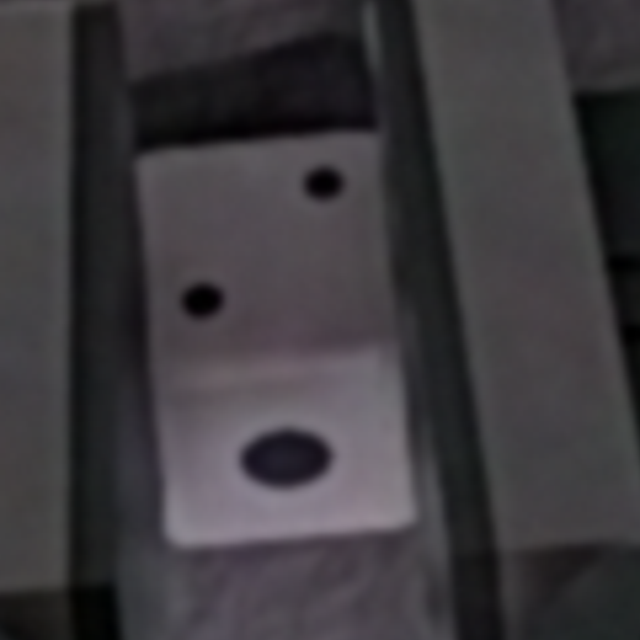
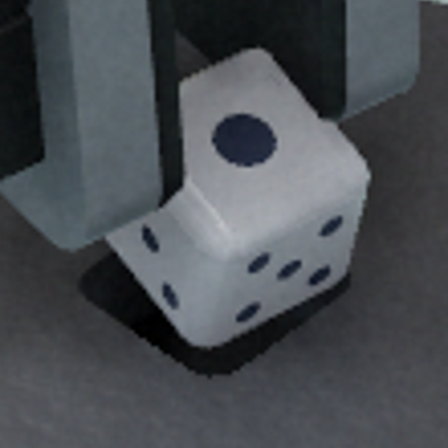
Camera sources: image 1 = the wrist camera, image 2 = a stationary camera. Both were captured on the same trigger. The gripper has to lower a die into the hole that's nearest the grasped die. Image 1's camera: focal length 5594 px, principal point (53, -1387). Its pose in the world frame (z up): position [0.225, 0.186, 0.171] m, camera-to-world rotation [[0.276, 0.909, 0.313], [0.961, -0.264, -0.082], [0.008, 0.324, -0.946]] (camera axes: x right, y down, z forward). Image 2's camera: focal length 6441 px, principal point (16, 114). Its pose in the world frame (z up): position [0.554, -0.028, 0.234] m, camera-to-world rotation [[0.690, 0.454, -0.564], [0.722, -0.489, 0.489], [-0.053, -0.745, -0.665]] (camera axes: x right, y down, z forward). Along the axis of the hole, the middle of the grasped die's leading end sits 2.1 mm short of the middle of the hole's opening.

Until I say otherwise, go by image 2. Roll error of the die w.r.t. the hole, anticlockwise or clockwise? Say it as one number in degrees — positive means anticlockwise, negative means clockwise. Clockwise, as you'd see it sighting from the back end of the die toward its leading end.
-10
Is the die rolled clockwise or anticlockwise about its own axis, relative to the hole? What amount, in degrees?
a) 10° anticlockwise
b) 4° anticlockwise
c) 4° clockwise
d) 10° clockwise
d
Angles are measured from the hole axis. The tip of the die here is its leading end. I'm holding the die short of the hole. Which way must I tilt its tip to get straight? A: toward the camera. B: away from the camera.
A
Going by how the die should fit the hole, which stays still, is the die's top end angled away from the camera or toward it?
The top end is angled 13 degrees toward the camera.
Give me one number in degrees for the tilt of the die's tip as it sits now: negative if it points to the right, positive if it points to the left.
+8°
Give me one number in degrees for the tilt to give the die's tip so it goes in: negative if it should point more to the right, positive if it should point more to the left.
-8°
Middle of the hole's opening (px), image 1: (255, 185)
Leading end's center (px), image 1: (266, 220)
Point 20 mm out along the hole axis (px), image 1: (278, 504)
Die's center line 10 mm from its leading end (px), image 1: (283, 427)
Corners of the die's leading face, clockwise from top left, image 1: (110, 139), (397, 111), (417, 299), (138, 327)
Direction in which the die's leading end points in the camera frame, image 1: [-0.04, -0.56, 0.83]
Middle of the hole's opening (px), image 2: (214, 281)
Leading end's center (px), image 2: (219, 254)
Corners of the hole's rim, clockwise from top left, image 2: (64, 285), (214, 179), (365, 278), (214, 387)
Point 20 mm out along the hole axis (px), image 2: (203, 21)
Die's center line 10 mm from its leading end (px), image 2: (241, 155)
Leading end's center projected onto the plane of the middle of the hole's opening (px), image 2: (221, 281)
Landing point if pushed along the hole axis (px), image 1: (264, 189)
